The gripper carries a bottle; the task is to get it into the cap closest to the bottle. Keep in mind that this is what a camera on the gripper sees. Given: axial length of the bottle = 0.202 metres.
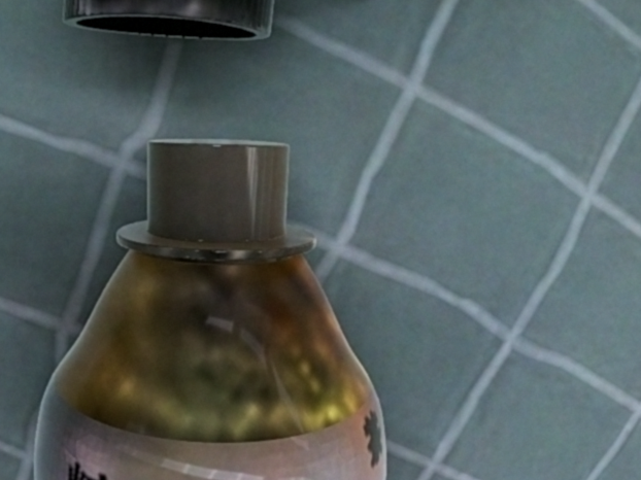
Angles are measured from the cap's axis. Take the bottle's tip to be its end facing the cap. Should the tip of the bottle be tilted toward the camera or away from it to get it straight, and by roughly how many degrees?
Toward the camera, 1.7°
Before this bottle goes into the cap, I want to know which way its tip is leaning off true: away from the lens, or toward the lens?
Away from the lens
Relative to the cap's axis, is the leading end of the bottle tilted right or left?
left
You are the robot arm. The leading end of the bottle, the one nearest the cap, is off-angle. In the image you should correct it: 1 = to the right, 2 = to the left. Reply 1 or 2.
1
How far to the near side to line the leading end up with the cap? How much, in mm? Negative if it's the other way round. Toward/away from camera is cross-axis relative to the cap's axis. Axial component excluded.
-1
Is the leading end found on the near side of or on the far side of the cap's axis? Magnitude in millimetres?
1 mm to the near side
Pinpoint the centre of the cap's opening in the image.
(166, 27)
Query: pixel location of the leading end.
(218, 140)
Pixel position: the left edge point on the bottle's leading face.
(147, 140)
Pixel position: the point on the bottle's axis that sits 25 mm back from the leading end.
(215, 291)
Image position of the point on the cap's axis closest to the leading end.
(157, 135)
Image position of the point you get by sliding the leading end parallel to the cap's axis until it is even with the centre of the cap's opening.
(228, 31)
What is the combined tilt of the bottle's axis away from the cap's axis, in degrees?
4.7
